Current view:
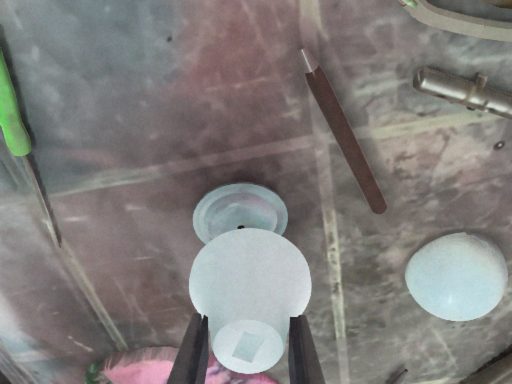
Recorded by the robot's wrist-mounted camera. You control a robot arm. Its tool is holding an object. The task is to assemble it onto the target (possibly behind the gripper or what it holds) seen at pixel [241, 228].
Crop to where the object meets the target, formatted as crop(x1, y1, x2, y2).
crop(80, 94, 370, 384)
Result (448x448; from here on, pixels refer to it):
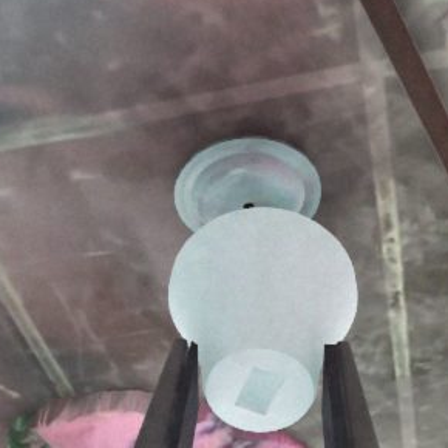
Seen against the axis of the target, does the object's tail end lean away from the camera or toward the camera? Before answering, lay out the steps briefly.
If it were straight, the object would be seen about 49° from end-on
It's seen about 35° from end-on
Its tail end leans 49 - 35 = 14° toward the camera, so its leading end points away from the camera
Final answer: toward
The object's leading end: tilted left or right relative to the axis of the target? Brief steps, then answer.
Leading end at (263, 285)
30 mm back along its center line: (261, 348)
If it were straight, that would be at (269, 365)
The difference has a component of 7.2 px left
At about 3.55 px/mm, that's 7.2 / 3.55 = 2.0 mm
Its tail end leans asin(2.0 / 30) = 4° that way, so its leading end points right
Final answer: right
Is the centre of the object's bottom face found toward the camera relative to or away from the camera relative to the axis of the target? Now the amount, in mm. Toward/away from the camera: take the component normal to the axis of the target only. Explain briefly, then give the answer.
Leading end at (263, 285), target at (248, 207)
Gap along the axis ≈ 28.5 mm
Pushed straight on, it lands at (258, 222)
Its miss has a component of 16.2 px away from the camera
Scale that way ≈ 2.13 px/mm
Offset = 16.2 / 2.13 = 7.6 mm
Final answer: away, 7.6 mm
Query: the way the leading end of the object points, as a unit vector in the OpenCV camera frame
[0.01, -0.42, 0.91]
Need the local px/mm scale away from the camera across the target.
2.2
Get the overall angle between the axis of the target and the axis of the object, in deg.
14°
